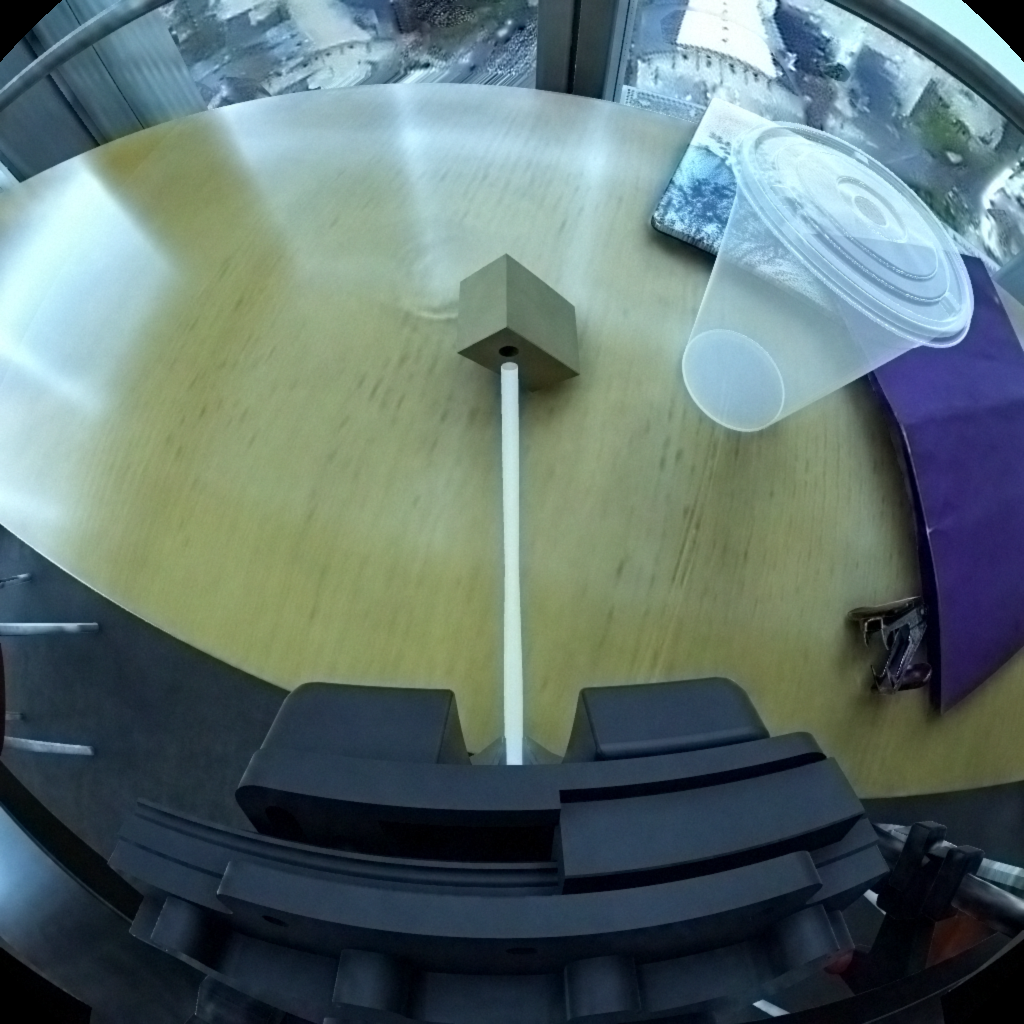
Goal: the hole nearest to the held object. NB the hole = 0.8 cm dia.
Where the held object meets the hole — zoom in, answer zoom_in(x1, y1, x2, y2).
zoom_in(450, 310, 590, 450)
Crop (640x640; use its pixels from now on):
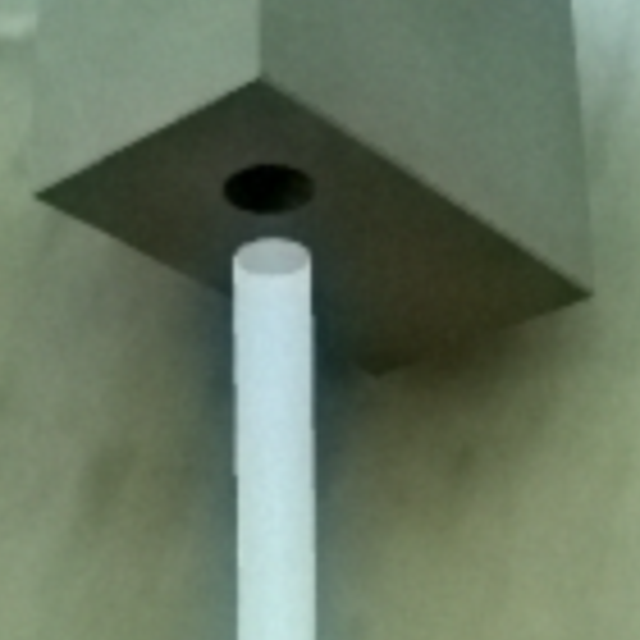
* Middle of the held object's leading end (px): (272, 257)
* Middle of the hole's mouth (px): (269, 189)
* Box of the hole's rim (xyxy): [222, 164, 315, 213]
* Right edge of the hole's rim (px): (316, 189)
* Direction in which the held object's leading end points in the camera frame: [-0.01, -0.98, 0.22]
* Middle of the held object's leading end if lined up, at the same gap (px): (269, 239)
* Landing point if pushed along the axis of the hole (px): (272, 209)
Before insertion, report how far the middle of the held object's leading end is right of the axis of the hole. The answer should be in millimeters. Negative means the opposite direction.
0
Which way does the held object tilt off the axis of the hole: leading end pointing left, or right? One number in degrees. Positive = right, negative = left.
0
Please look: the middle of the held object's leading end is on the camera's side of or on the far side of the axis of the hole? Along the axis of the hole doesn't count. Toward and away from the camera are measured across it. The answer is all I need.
Far side
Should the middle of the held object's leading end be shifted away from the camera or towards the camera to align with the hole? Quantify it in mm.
3 mm towards
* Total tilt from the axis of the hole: 0°
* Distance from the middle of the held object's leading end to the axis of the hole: 3 mm
